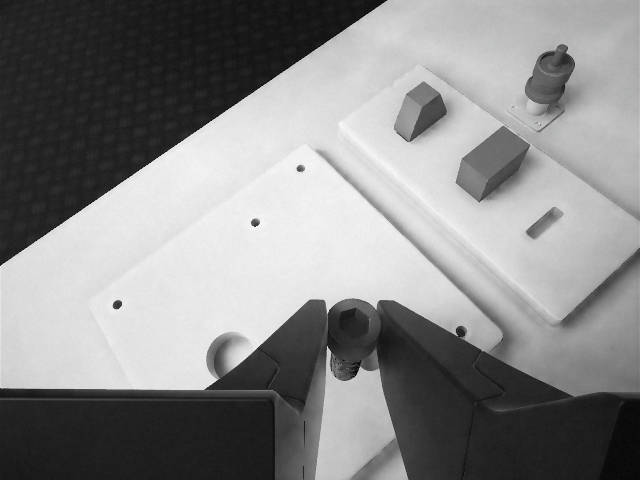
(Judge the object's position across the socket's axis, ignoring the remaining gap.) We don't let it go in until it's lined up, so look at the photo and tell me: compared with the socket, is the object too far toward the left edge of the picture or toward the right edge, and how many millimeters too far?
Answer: Toward the left edge, 7.0 mm

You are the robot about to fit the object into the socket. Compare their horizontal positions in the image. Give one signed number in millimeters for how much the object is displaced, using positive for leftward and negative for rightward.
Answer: +7.0 mm

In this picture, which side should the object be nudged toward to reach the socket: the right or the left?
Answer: It should be nudged toward the right.

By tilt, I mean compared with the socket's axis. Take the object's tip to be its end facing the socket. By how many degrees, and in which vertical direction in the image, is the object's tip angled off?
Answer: 11° down

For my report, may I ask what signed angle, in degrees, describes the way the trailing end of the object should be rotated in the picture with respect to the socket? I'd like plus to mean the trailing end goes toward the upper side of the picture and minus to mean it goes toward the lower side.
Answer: -11°

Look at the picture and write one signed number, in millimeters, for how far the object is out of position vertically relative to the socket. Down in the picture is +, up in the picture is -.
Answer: +6.8 mm

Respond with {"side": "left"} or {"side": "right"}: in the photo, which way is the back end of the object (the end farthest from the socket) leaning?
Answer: {"side": "right"}

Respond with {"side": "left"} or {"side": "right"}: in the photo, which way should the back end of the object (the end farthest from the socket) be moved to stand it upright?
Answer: {"side": "left"}

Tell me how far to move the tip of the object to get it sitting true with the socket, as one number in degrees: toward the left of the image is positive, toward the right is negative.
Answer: -10°
